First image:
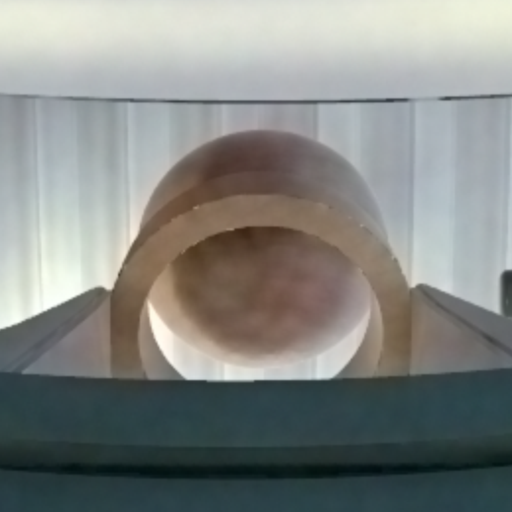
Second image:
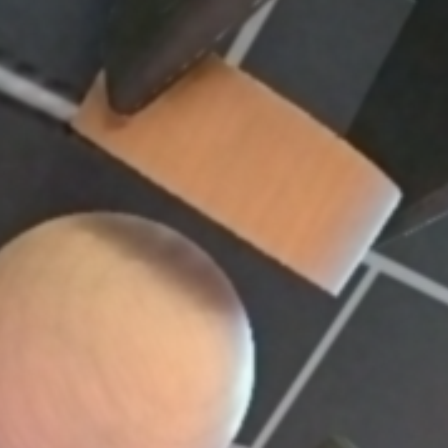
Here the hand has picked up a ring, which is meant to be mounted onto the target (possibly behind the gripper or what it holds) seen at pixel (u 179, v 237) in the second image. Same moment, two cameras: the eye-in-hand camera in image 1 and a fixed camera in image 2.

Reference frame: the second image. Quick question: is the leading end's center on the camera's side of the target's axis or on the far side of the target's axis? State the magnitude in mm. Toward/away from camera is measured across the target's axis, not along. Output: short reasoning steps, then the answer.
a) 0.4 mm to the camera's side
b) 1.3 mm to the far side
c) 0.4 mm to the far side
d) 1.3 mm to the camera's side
The second image: leading end at (205, 212), target at (179, 237)
The first image: leading end at (259, 304), target at (250, 294)
Let g be the gap along the axis, d the offset away from the second image's camera, and s the offset to the right in the second image
s ≈ 1.3 mm
In the second image it looks 4.6 mm out along the axis: 0.98 g + 0.18 d = 4.6
In the first image it looks 1.2 mm out along the axis: 0.4 g - 0.84 d + 0.38 s = 1.2
Solving: g = 4.5 mm, d = 1.3 mm
Answer: b
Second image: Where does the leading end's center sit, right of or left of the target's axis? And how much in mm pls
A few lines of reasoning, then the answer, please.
Leading end at (205, 212), target at (179, 237)
Gap along the axis ≈ 4.4 mm
Pushed straight on, it lands at (188, 240)
Its miss has a component of 10.1 px right
Scale that way ≈ 7.61 px/mm
Offset = 10.1 / 7.61 = 1.3 mm
Answer: right, 1.3 mm
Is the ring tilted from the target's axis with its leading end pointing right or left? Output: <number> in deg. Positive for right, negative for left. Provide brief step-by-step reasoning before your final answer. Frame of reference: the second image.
Leading end at (205, 212)
10 mm back along its center line: (246, 147)
If it were straight, that would be at (245, 146)
The difference has a component of 1.5 px right
At about 7.75 px/mm, that's 1.5 / 7.75 = 0.2 mm
Its tail end leans asin(0.2 / 10) = 1° that way, so its leading end points left
Answer: -1
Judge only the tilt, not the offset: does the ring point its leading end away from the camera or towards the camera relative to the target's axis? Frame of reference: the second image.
towards
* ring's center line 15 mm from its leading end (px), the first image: (260, 337)
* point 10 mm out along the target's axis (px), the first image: (242, 321)
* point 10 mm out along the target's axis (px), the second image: (218, 171)
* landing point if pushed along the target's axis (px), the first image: (262, 293)
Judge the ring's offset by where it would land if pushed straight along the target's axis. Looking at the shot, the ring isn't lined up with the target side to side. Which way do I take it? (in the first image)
Left
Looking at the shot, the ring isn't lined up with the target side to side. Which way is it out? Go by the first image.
Right
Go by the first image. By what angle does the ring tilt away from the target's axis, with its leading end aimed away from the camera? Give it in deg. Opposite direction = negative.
7
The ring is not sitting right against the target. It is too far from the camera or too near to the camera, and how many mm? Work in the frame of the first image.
Too near to the camera, by 0.6 mm.
